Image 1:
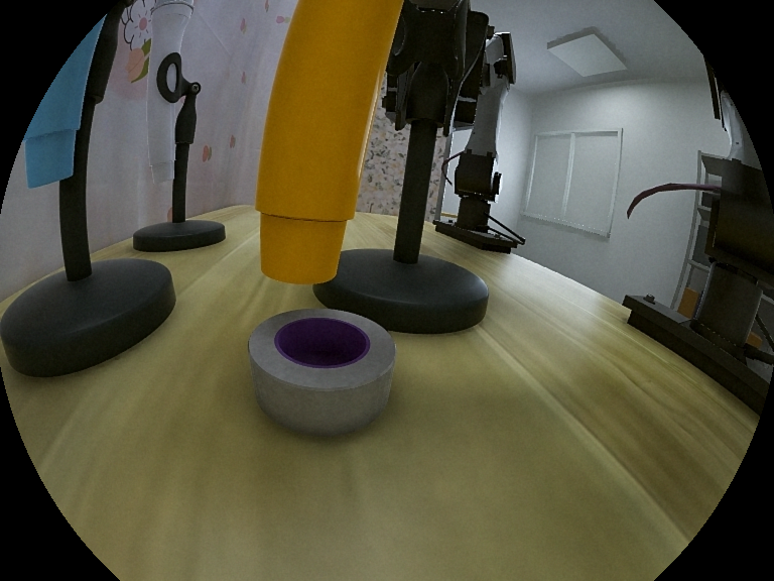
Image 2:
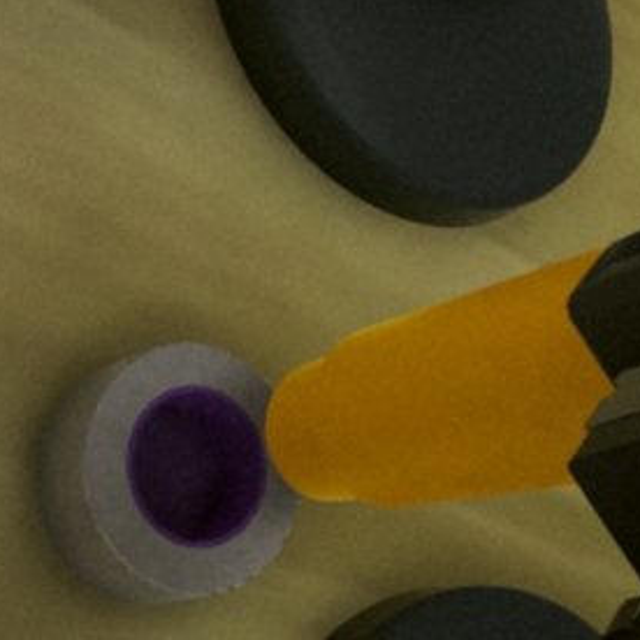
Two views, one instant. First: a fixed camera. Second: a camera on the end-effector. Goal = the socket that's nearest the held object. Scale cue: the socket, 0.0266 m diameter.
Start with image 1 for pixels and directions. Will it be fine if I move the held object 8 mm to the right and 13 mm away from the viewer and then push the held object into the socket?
No. That move goes the wrong way. Swing the held object's tail end 2° to the left, pivoting on its leading end. Shift the held object 8 mm to the right and 13 mm toward the viewer. Then slide it straight in.
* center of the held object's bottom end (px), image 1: [298, 271]
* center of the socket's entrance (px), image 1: [322, 339]
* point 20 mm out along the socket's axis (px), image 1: [325, 275]
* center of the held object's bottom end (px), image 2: [321, 432]
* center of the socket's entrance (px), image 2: [198, 465]
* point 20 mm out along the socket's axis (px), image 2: [262, 448]
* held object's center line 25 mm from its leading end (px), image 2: [408, 411]
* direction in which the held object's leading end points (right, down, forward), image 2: [-0.64, 0.24, 0.73]
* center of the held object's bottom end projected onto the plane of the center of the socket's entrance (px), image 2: [268, 446]
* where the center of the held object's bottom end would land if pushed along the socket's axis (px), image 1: [297, 318]
